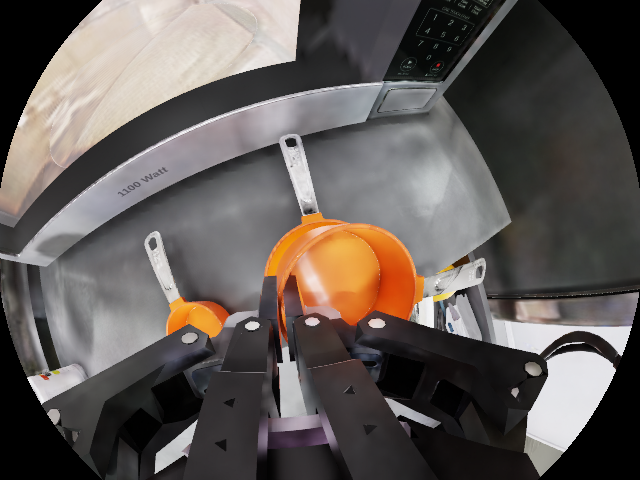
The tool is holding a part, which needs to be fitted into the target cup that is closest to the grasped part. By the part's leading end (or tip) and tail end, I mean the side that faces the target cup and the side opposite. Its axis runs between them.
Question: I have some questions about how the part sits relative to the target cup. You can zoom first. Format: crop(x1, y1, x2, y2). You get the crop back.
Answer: crop(200, 150, 430, 380)
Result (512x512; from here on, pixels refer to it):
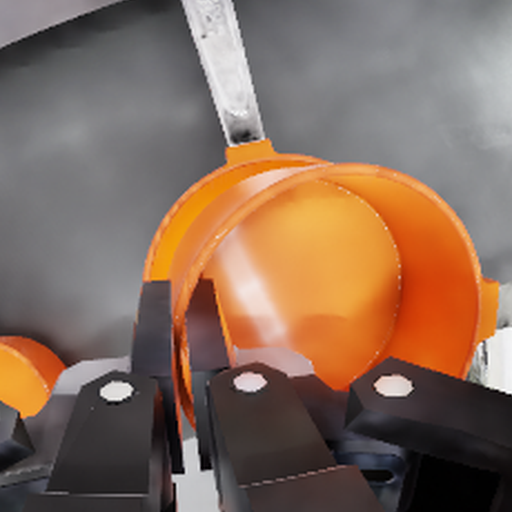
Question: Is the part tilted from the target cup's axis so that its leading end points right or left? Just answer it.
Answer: left
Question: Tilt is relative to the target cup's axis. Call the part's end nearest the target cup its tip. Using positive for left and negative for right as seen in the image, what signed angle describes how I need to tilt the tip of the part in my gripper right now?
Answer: -9.7°
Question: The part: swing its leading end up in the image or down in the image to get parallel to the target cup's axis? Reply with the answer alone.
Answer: down
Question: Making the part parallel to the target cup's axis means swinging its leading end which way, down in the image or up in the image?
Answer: down
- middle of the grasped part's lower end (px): (294,298)
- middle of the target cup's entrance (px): (287,293)
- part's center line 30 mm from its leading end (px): (340,335)
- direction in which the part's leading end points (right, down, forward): [-0.28, -0.09, 0.96]
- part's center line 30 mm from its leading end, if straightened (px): (319,299)
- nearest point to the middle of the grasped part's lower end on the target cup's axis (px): (297,293)
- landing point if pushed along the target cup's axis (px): (284,297)
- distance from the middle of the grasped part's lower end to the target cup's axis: 2 mm
